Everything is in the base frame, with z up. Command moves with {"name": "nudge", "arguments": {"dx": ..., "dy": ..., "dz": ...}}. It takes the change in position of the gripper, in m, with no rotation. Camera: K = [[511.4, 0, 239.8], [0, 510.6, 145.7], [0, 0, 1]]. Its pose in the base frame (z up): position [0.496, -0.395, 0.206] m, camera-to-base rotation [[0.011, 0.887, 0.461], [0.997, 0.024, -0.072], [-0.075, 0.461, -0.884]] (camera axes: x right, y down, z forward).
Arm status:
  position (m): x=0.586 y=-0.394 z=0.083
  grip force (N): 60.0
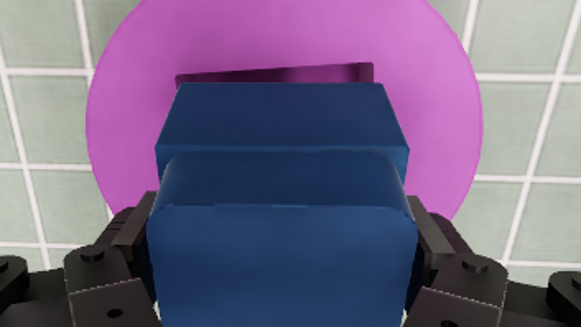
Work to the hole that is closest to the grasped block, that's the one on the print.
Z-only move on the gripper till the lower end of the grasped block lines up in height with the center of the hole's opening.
{"name": "nudge", "arguments": {"dx": 0.000, "dy": 0.000, "dz": -0.012}}
